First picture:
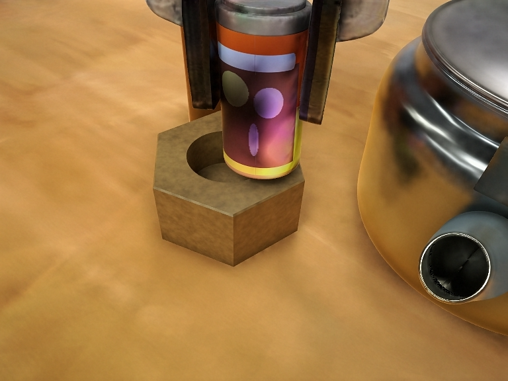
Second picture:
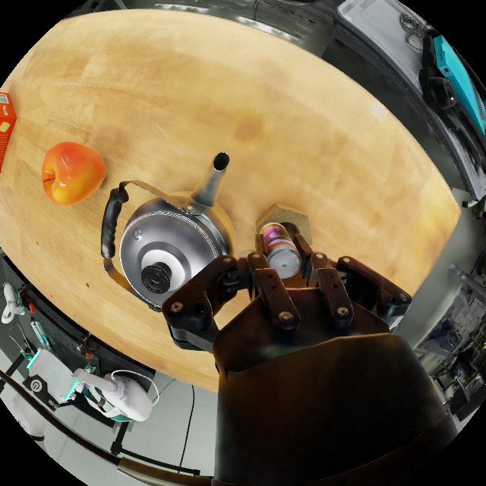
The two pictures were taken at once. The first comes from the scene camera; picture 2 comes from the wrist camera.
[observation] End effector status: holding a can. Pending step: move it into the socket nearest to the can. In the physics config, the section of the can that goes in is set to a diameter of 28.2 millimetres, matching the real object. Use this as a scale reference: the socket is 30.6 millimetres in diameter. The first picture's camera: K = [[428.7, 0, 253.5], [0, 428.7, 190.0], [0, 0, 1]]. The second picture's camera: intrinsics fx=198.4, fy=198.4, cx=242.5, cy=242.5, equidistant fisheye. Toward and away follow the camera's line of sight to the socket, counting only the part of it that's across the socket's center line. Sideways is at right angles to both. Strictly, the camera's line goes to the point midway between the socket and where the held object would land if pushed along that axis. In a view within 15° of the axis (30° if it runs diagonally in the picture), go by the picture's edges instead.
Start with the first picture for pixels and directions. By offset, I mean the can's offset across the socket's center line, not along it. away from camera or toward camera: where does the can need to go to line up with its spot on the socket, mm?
away from camera, 4 mm

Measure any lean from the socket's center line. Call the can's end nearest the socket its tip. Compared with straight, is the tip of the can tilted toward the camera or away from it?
The tip is tilted 5° toward the camera.

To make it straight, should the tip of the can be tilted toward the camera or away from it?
The tip should be tilted 5° away from the camera.

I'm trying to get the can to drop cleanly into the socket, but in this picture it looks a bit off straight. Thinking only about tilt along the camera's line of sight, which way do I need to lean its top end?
Toward the camera

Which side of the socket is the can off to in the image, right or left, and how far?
Right, 12 mm

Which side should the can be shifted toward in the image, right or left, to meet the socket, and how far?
Left, 12 mm
